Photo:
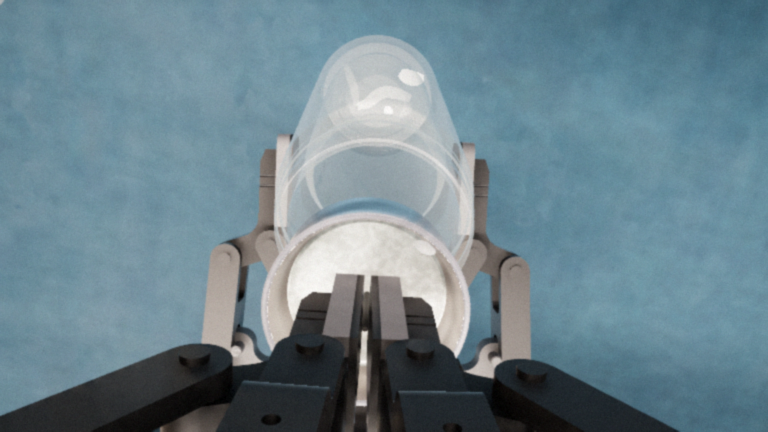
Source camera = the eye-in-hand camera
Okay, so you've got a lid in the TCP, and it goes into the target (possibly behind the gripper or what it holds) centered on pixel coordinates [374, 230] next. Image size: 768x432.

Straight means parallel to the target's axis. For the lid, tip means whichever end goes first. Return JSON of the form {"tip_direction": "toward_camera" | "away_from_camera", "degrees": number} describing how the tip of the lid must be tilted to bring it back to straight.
{"tip_direction": "toward_camera", "degrees": 8}
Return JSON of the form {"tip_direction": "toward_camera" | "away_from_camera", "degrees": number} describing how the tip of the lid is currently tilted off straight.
{"tip_direction": "away_from_camera", "degrees": 8}
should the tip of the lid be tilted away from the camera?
no
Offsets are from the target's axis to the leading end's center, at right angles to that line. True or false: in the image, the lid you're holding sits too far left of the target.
True
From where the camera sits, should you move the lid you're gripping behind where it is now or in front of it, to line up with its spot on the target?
In front
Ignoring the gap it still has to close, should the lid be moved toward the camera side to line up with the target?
Yes
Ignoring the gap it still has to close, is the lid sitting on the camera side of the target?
No
